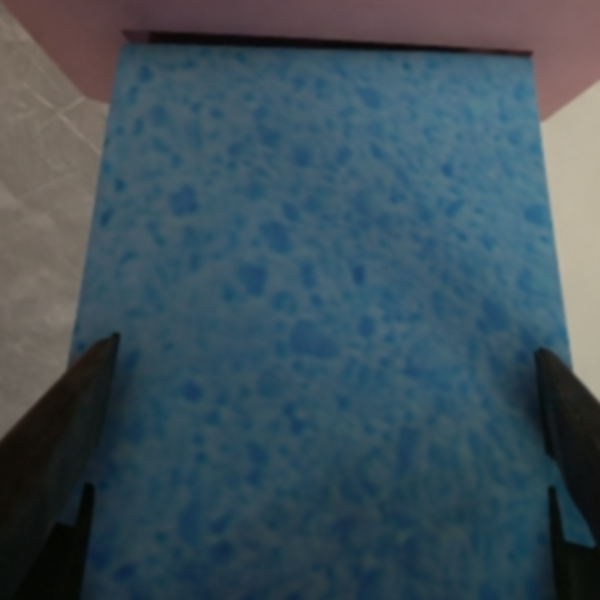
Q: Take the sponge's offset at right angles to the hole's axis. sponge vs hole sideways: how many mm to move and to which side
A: 0.8 mm, right

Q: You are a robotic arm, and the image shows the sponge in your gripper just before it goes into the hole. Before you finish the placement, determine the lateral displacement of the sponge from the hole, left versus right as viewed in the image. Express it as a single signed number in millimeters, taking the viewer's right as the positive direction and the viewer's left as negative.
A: -0.8 mm

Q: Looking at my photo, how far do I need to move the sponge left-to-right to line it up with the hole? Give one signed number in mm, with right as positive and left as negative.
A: +0.8 mm

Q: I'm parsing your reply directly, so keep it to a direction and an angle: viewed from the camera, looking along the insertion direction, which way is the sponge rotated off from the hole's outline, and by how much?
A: counterclockwise 4°

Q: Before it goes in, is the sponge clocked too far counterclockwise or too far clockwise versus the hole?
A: counterclockwise

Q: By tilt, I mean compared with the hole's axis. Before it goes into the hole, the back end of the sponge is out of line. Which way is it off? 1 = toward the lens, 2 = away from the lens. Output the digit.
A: 1

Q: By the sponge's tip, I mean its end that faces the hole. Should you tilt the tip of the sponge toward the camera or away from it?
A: toward
